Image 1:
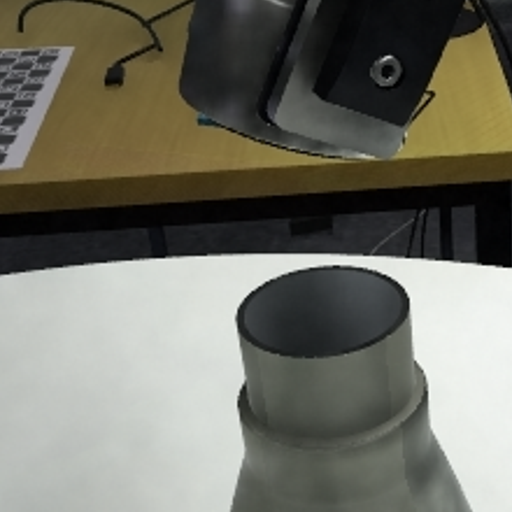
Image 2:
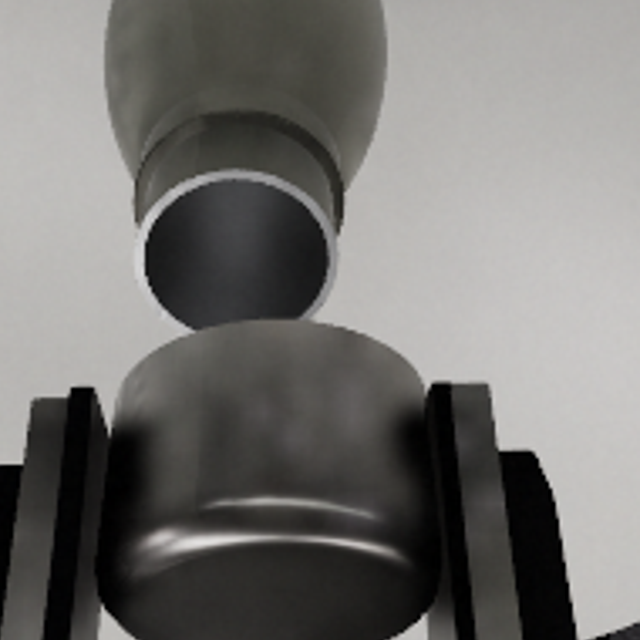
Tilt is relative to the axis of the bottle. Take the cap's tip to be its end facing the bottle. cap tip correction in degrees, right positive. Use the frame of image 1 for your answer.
19
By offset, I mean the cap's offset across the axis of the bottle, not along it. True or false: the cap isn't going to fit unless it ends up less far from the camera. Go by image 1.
True
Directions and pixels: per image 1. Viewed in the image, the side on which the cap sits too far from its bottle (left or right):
Left
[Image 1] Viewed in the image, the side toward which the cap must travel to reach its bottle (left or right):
Right
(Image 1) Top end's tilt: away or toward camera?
away
